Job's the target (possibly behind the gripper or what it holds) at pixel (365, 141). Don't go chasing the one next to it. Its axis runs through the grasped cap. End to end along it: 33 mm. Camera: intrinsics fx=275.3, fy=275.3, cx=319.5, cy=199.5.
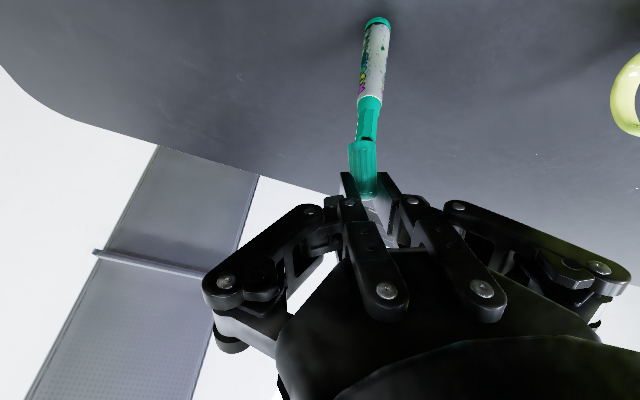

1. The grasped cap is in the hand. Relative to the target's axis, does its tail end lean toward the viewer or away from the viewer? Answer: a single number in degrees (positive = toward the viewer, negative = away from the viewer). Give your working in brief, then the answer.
Leading end at (361,146)
30 mm back along its center line: (364,193)
If it were straight, that would be at (356,189)
The difference has a component of 5.5 px away from the viewer
At about 0.85 px/mm, that's 5.5 / 0.85 = 6.5 mm
Its tail end leans asin(6.5 / 30) = 13° that way, so its leading end points toward the viewer
Answer: -13
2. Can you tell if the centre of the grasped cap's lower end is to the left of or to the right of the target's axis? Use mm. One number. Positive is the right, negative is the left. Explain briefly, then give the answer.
Leading end at (361,146), target at (365,141)
Gap along the axis ≈ 5.2 mm
Pushed straight on, it lands at (362,139)
Its miss has a component of 3.3 px to the left
Scale that way ≈ 1.63 px/mm
Offset = 3.3 / 1.63 = 2.0 mm
Answer: -2.0
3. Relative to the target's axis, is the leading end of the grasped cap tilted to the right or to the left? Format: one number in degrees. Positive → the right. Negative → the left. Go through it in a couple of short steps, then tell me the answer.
Leading end at (361,146)
30 mm back along its center line: (364,193)
If it were straight, that would be at (356,189)
The difference has a component of 8.6 px to the right
At about 1.77 px/mm, that's 8.6 / 1.77 = 4.9 mm
Its tail end leans asin(4.9 / 30) = 9° that way, so its leading end points to the left
Answer: -9
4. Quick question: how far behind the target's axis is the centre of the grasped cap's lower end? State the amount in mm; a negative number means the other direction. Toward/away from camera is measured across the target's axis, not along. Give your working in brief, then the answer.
Leading end at (361,146), target at (365,141)
Gap along the axis ≈ 5.2 mm
Pushed straight on, it lands at (362,139)
Its miss has a component of 1.7 px toward the viewer
Scale that way ≈ 1.05 px/mm
Offset = 1.7 / 1.05 = 1.6 mm
Answer: -1.6
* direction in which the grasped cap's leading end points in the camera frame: [-0.02, -0.97, 0.25]
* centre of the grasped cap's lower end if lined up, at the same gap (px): (364,148)
